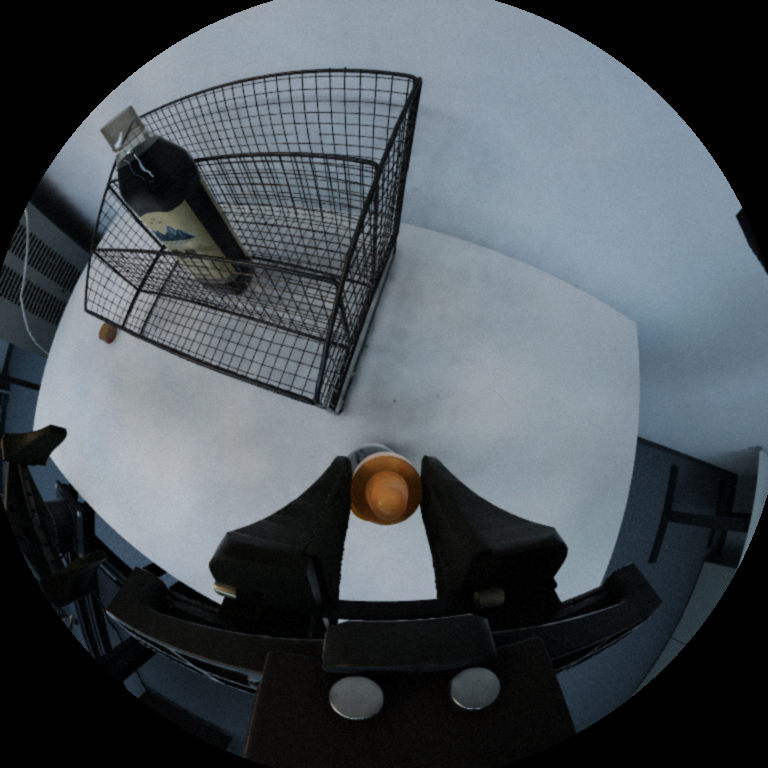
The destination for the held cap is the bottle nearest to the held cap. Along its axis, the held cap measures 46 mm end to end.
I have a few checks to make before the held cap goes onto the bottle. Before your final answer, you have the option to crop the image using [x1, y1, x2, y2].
[310, 400, 460, 550]
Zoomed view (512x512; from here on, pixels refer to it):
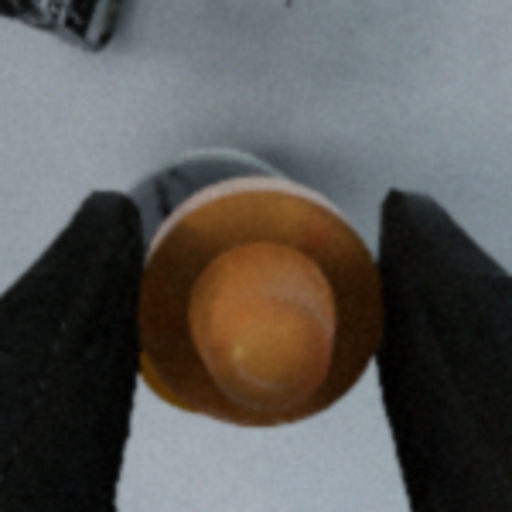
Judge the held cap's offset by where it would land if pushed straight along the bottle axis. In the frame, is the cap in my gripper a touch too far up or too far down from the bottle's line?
up
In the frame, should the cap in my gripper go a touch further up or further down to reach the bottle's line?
down
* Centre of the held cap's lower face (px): (256, 287)
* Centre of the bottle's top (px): (209, 339)
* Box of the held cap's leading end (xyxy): [144, 177, 368, 394]
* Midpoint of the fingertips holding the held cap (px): (260, 253)
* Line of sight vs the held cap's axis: 9°
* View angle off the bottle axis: 13°
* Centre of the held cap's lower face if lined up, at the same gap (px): (208, 363)
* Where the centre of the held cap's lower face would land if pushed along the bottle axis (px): (252, 271)
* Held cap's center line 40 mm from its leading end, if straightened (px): (273, 353)
